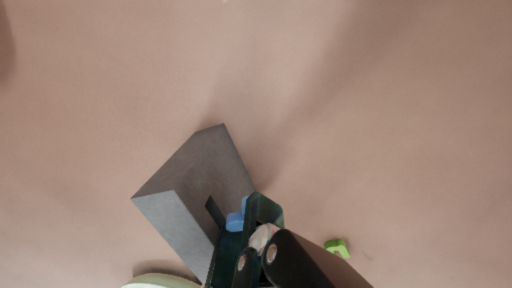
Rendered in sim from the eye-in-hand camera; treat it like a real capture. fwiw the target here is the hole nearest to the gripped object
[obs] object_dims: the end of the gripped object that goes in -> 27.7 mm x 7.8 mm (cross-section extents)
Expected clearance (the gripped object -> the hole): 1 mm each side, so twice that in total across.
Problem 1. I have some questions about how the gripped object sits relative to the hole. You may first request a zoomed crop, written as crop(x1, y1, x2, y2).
crop(160, 168, 280, 288)
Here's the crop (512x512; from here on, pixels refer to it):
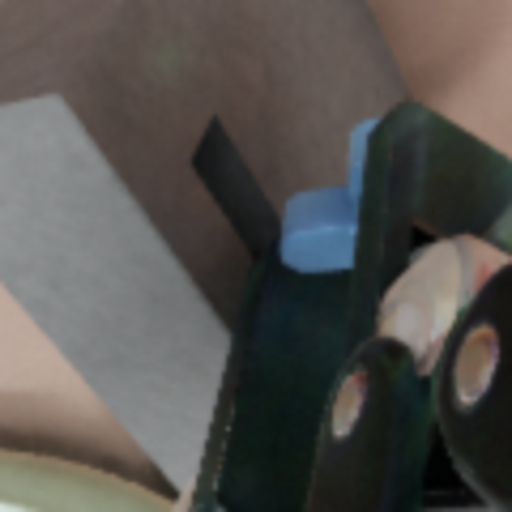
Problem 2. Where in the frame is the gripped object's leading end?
[283, 234]
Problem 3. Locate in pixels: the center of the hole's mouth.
[247, 206]
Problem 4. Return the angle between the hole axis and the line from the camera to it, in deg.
58
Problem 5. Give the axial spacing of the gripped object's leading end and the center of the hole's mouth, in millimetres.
9
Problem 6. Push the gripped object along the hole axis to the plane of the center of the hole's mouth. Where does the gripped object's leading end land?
[229, 241]
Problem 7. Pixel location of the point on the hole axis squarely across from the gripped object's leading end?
[298, 199]
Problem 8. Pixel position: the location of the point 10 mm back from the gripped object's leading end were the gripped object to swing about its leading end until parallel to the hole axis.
[346, 226]
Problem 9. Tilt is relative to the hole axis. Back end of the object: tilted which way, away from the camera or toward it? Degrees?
Away from the camera, 16°
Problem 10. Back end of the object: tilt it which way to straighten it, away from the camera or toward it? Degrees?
Toward the camera, 16°
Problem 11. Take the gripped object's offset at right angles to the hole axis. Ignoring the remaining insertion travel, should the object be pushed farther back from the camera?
Yes.
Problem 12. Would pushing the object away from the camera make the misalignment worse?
No
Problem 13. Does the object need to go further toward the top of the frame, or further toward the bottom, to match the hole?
Further toward the top
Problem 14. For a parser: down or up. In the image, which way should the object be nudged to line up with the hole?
up
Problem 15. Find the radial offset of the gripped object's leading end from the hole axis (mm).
7
